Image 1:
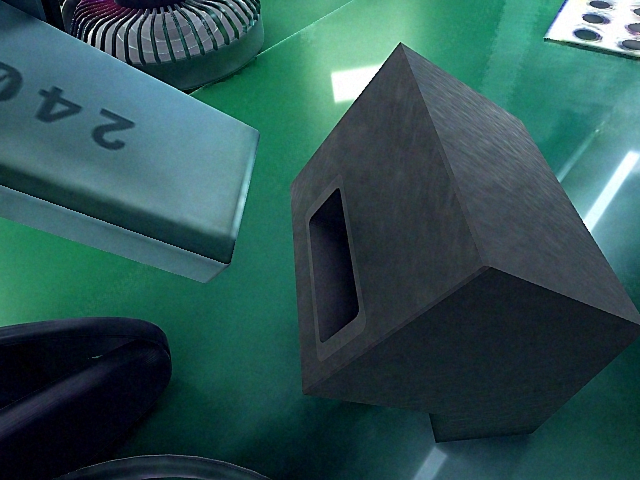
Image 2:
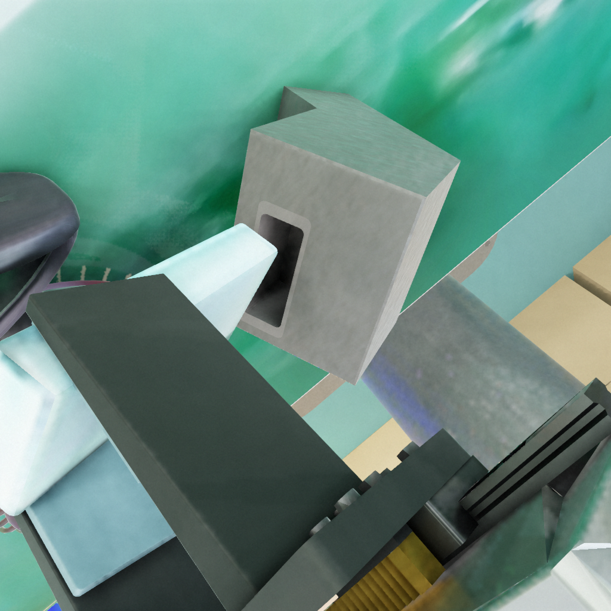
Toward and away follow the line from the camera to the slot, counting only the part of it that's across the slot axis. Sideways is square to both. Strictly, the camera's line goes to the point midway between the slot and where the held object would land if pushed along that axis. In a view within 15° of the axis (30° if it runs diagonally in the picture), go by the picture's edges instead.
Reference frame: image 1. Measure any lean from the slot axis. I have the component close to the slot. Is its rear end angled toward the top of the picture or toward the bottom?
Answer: Top

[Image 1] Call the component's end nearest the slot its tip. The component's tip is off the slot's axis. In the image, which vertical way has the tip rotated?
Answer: Down

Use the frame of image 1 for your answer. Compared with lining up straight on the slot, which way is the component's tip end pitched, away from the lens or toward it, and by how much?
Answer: Toward the lens, 2°

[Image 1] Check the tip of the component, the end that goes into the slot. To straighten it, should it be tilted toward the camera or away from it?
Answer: Away from it

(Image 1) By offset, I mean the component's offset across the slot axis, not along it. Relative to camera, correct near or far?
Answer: Near

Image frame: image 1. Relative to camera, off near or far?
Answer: Far

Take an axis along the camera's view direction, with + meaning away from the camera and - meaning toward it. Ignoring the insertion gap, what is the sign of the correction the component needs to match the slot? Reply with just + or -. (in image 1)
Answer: -

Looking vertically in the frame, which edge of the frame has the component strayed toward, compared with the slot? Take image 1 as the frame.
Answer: The top edge
